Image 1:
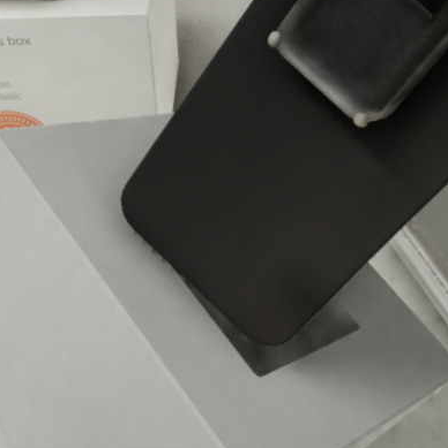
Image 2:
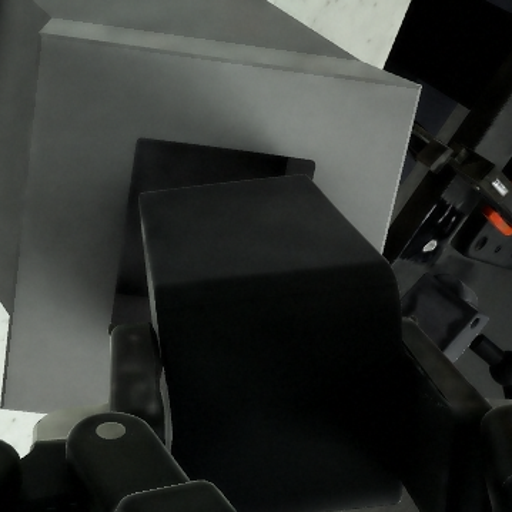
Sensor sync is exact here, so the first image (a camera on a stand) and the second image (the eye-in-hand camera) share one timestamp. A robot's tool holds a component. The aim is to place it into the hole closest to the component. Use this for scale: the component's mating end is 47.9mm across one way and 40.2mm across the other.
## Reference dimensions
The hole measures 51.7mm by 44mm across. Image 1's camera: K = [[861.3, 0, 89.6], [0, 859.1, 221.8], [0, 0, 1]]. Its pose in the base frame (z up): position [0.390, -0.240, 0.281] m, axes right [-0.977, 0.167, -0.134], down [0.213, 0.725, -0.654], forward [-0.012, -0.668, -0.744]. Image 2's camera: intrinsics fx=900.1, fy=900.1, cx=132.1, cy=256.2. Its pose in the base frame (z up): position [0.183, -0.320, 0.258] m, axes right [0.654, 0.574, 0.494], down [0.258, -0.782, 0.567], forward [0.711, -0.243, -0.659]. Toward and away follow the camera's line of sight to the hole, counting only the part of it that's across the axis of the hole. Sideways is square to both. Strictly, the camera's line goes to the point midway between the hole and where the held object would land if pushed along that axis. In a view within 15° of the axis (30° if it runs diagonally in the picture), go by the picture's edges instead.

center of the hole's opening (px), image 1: (242, 264)
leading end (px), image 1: (226, 249)
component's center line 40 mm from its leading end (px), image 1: (333, 125)
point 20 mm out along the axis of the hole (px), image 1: (293, 207)
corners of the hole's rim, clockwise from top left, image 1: (117, 196), (230, 175), (361, 328), (258, 378)
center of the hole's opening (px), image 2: (209, 249)
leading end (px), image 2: (226, 269)
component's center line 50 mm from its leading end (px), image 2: (260, 353)
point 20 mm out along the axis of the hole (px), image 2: (219, 276)
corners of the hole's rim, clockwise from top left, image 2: (137, 136), (316, 160), (276, 354), (109, 334)
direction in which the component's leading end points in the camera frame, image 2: [-0.03, -0.32, 0.95]
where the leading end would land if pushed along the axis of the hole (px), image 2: (225, 266)
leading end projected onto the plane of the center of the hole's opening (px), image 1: (221, 255)
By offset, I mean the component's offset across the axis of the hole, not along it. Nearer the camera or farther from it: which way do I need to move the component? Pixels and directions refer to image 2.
Nearer the camera.
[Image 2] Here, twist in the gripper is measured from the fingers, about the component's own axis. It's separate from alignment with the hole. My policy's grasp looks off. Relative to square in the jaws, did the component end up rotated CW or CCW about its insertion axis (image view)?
CCW
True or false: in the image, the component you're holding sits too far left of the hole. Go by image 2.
False
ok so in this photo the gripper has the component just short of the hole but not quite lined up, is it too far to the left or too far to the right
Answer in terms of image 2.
too far to the right
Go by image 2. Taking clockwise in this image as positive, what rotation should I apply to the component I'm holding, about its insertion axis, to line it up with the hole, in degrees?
+14°
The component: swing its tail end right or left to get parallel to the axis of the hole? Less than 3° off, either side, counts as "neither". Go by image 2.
neither
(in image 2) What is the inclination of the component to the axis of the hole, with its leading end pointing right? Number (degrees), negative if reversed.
0
